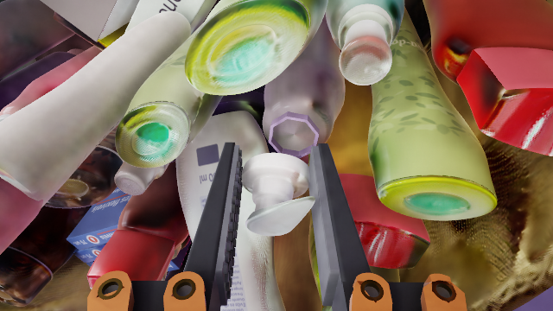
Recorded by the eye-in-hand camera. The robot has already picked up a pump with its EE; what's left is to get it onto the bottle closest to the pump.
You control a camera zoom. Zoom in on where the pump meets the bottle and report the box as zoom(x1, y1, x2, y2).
zoom(210, 90, 390, 270)
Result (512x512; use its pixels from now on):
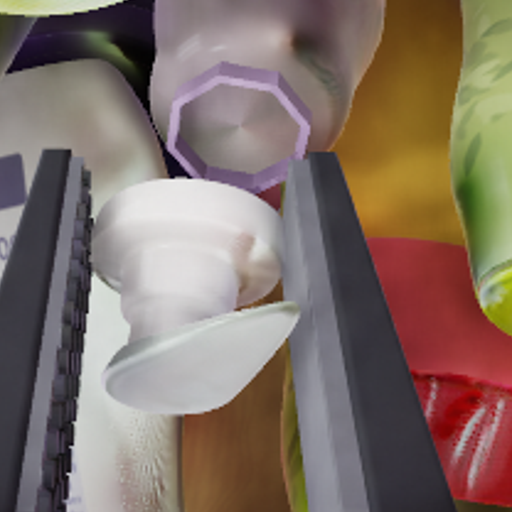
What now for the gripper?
Tilt the pump's tail end 5.5° left and 16.0° towards the camera, pivoting on its leading end. Move the pump 4.5 mm right and 3.5 mm towards the camera. Then guide it straight on.
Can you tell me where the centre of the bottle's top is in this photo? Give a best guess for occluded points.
(236, 137)
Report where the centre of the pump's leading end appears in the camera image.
(191, 229)
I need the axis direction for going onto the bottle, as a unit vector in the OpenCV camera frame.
[0.14, -0.61, 0.78]
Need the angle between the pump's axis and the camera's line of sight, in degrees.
57.5°
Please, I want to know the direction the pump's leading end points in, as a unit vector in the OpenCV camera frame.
[0.07, -0.81, 0.57]
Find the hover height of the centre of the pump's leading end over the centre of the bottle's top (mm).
22.7 mm
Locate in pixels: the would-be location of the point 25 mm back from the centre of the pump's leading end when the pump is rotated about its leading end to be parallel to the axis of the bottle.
(167, 343)
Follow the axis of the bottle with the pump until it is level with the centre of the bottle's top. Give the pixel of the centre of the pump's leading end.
(209, 148)
